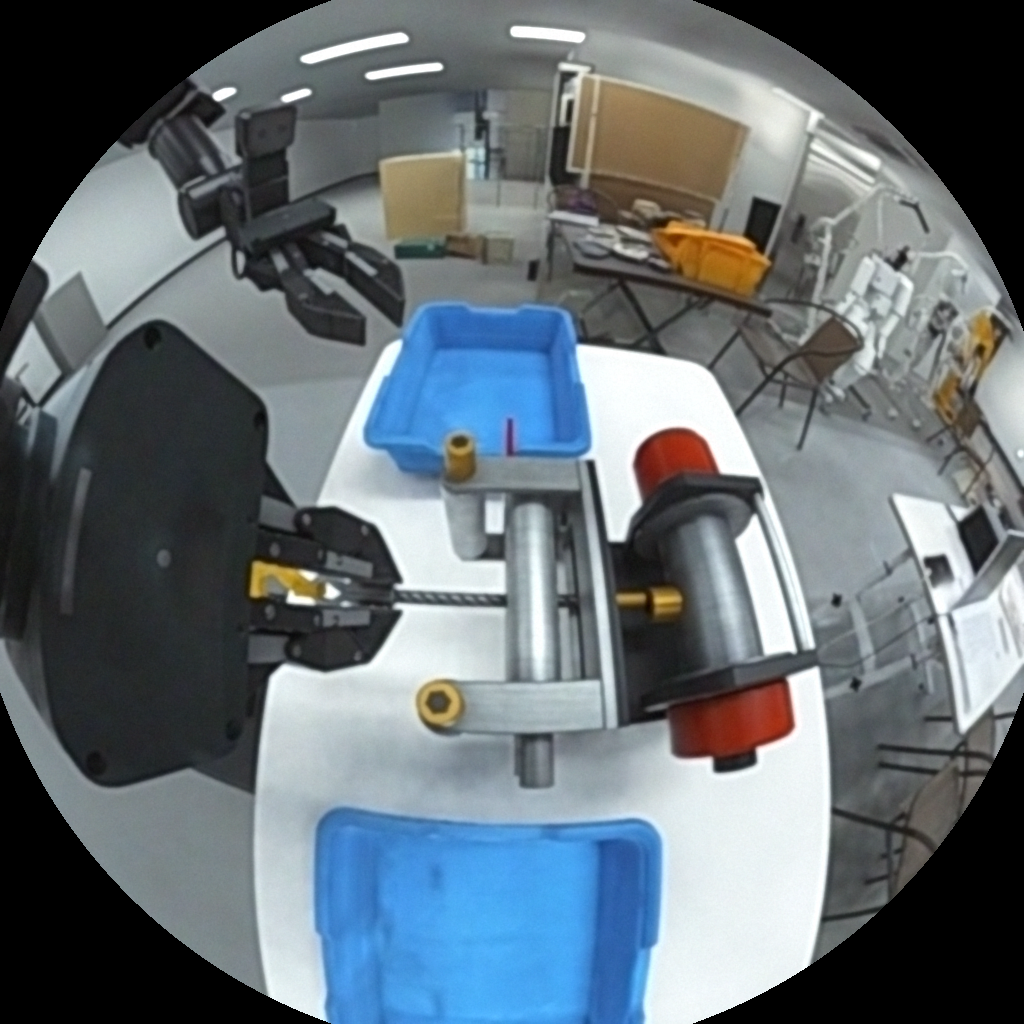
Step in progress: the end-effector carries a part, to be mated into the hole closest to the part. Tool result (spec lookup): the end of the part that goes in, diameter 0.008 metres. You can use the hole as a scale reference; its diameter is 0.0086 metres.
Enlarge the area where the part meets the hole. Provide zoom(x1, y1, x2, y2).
zoom(580, 560, 680, 660)
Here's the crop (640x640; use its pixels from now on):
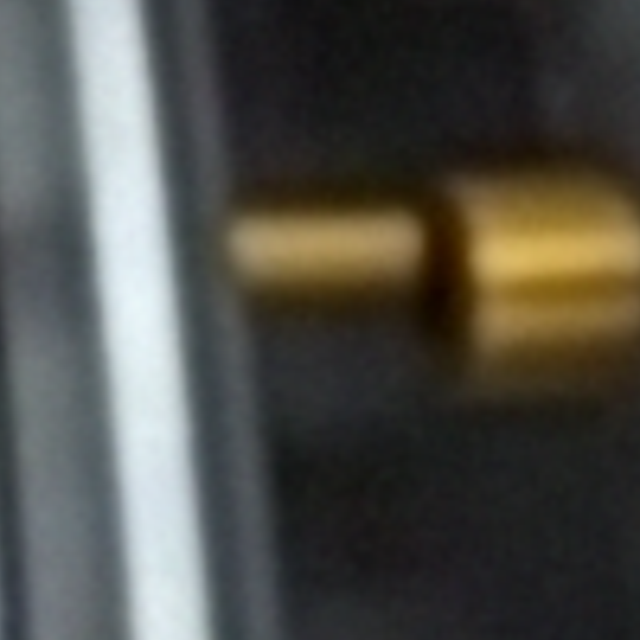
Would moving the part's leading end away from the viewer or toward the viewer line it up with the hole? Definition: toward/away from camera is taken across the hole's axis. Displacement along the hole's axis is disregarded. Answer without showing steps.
toward
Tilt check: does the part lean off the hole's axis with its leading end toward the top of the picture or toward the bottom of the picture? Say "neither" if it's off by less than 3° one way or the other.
neither
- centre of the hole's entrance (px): [436, 291]
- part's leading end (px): [408, 252]
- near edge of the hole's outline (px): [456, 290]
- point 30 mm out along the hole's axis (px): [117, 303]
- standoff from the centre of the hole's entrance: 1 mm
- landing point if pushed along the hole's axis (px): [417, 252]
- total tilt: 3°
